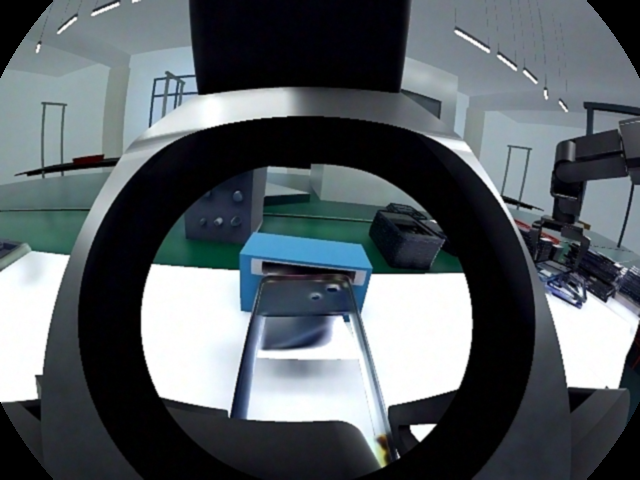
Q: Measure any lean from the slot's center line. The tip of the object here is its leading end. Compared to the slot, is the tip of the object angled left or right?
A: Left.
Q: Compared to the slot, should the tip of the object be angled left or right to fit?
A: Right.
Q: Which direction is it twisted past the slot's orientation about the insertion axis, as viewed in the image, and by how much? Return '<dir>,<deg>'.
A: counterclockwise,7
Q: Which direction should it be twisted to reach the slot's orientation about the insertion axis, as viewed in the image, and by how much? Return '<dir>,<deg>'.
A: clockwise,7
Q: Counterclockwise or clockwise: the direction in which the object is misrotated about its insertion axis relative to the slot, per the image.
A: counterclockwise
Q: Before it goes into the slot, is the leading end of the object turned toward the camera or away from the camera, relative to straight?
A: toward
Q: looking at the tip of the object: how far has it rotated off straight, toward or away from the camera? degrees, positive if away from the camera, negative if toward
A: -4°
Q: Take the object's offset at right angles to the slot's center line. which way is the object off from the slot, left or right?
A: left
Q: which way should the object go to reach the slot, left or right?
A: right
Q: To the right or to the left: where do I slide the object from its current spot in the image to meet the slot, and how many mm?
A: To the right, 3.1 mm
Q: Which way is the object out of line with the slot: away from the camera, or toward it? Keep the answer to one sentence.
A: It is out of line away from the camera.
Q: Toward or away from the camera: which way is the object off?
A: Away from the camera
